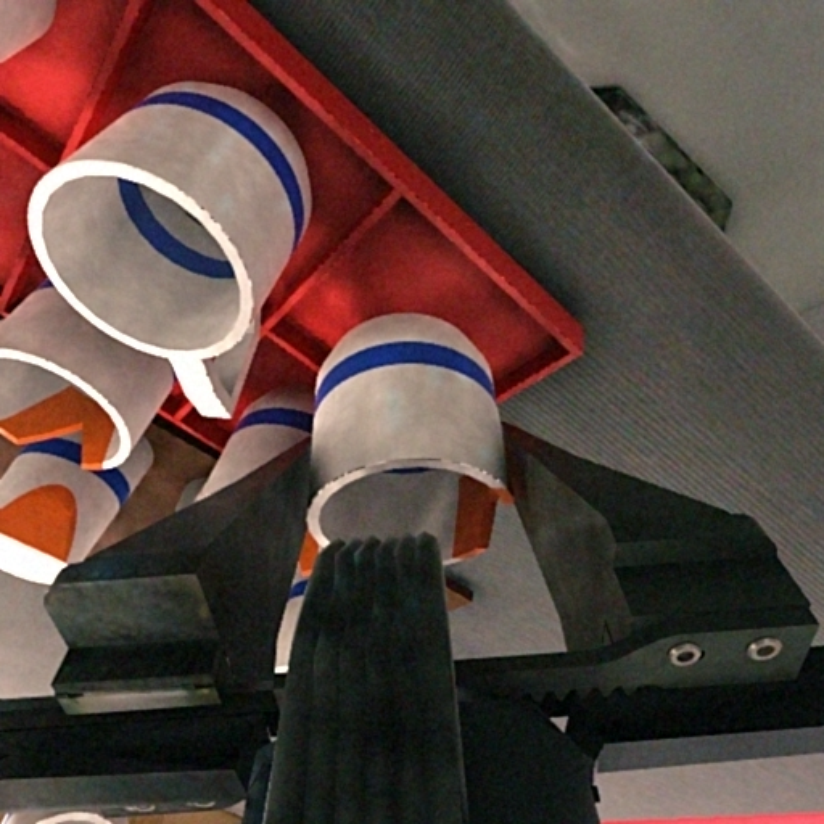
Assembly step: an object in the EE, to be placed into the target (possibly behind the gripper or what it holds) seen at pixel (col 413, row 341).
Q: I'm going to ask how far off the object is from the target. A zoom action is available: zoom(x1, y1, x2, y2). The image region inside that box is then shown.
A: zoom(140, 100, 650, 610)
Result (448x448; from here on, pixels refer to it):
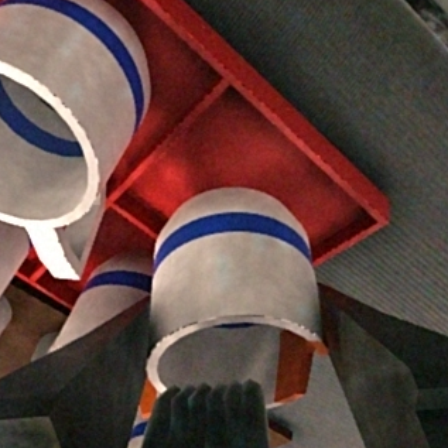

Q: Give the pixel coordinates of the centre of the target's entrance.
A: (240, 211)

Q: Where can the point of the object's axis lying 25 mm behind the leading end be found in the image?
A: (234, 287)

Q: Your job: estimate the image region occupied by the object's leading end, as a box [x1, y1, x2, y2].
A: [165, 185, 296, 279]

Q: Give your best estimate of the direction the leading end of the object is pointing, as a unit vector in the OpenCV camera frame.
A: [-0.05, -0.75, 0.66]

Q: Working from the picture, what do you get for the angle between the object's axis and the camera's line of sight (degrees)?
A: 44.9

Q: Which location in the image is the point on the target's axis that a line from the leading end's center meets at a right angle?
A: (233, 236)

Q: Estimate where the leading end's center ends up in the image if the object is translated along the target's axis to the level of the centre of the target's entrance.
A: (238, 212)

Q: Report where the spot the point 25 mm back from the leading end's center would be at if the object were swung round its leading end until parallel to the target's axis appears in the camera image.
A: (217, 284)

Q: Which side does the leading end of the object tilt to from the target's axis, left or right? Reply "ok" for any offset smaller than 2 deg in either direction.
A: Left

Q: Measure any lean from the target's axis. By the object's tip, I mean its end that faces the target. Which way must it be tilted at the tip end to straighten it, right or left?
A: right

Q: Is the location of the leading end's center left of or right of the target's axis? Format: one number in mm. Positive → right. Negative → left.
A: -1

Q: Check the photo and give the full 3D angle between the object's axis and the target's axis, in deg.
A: 13.7
